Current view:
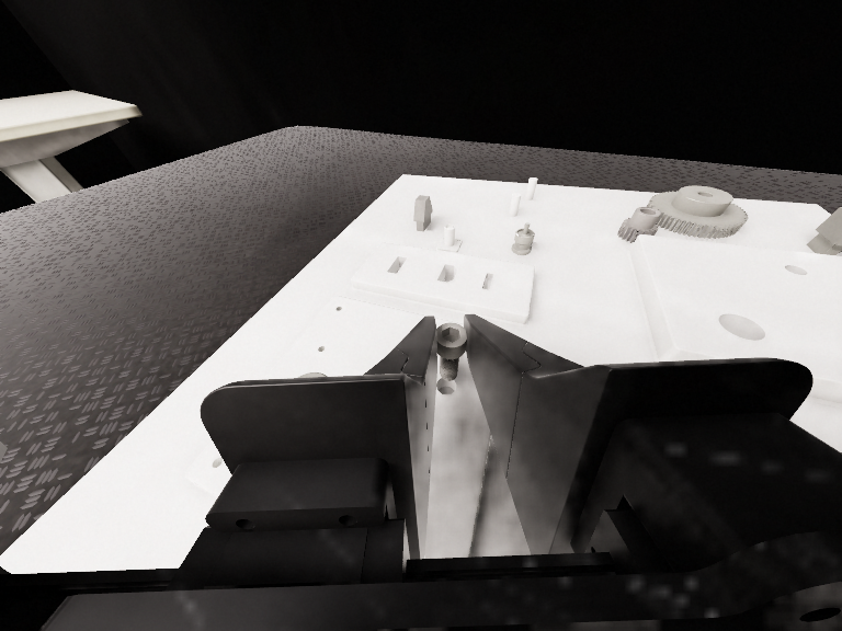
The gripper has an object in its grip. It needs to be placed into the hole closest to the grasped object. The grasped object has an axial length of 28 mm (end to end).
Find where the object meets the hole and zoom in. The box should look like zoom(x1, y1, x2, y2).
zoom(400, 320, 510, 430)
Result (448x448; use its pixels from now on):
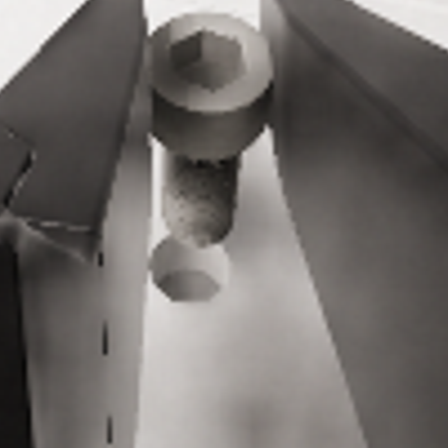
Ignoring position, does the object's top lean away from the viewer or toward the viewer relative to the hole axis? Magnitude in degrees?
away, 0.7 degrees
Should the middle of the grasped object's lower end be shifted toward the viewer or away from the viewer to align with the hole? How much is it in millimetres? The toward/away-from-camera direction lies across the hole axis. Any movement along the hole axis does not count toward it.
toward, 4.1 mm
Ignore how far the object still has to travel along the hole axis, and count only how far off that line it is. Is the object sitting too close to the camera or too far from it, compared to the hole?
Too far
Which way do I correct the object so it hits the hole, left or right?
left
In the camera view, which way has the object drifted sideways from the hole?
To the right
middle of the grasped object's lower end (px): [197, 215]
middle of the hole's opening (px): [189, 265]
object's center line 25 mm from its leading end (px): [206, 79]
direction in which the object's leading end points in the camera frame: [0.04, 0.69, 0.72]
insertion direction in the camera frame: [0.06, 0.68, 0.73]
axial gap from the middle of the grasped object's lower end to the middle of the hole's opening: 4.1 mm
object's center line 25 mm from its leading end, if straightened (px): [201, 81]
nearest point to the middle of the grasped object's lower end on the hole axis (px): [189, 247]
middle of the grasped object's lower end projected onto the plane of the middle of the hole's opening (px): [197, 234]
